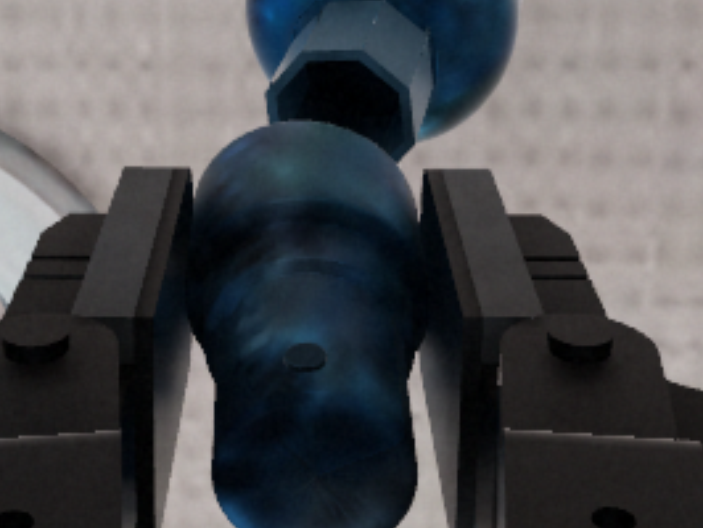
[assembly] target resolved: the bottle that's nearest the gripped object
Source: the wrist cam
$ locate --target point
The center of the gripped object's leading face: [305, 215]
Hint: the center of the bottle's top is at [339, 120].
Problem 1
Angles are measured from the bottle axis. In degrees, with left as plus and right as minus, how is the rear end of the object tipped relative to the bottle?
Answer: -11°
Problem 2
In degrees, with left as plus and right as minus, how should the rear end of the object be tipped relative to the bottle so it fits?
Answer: +11°
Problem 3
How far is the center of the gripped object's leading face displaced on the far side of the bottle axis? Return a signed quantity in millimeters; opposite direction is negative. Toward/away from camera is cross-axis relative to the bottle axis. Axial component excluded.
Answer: 2.3
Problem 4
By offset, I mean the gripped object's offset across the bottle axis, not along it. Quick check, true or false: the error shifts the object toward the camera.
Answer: False
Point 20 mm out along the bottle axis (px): [307, 201]
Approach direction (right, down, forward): [0.15, -0.32, 0.93]
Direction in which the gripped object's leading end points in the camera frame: [-0.03, -0.35, 0.94]
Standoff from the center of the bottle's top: 19.1 mm
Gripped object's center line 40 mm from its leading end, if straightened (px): [213, 451]
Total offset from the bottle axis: 2.4 mm
